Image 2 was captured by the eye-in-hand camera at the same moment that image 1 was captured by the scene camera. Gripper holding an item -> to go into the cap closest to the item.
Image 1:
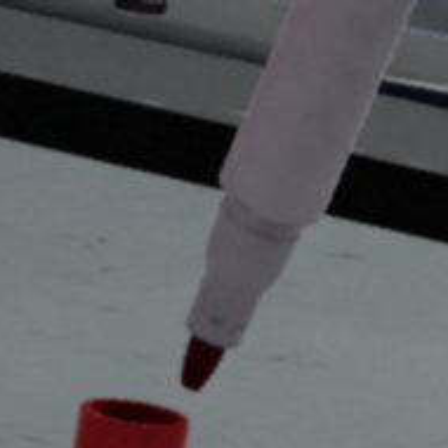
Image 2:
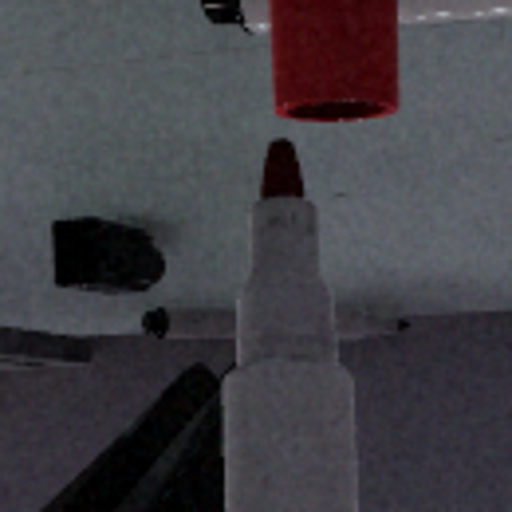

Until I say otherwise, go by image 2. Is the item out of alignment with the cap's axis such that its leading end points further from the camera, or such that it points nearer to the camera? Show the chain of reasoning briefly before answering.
If it were straight, the item would be seen about 81° from end-on
It's seen about 64° from end-on
Its back end leans 81 - 64 = 17° nearer to the camera, so its leading end points further from the camera
=> further
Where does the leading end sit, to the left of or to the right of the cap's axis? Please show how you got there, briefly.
Leading end at x=281, y=142, cap at x=337, y=111
Gap along the axis ≈ 2.4 mm
Pushed straight in, it lands at x=279, y=108
Its miss has a component of 57.2 px to the left
Scale that way ≈ 13.83 px/mm
Offset = 57.2 / 13.83 = 4.1 mm
=> left
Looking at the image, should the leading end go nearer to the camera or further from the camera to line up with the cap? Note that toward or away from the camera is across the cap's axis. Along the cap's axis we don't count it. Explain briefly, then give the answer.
Image 2: leading end at x=281, y=142, cap at x=337, y=111
Image 1: leading end at x=189, y=387, cap at x=135, y=412
Let g be the gap along the axis, d the offset away from image 2's camera, and s the offset to the right in image 2
s ≈ -4.1 mm
In image 2 it looks 2.1 mm out along the axis: 0.99 g + 0.17 d = 2.1
In image 1 it looks 4.1 mm across the axis (right is positive): -0.74 d - 0.67 s = 4.1
Solving: g = 2.4 mm, d = -1.8 mm
=> further
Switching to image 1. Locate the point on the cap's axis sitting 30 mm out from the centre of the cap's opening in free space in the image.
x=192, y=58
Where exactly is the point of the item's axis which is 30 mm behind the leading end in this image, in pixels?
x=323, y=72
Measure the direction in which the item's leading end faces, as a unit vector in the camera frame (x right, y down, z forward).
[-0.36, 0.84, 0.41]
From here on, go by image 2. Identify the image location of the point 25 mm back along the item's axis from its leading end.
x=291, y=473
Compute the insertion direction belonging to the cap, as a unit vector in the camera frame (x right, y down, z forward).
[-0.04, -1.00, -0.02]
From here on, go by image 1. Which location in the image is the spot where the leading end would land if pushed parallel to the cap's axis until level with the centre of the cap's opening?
x=184, y=415
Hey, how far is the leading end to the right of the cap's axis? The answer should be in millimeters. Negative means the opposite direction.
4.1
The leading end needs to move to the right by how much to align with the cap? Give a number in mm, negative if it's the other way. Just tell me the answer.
-4.1
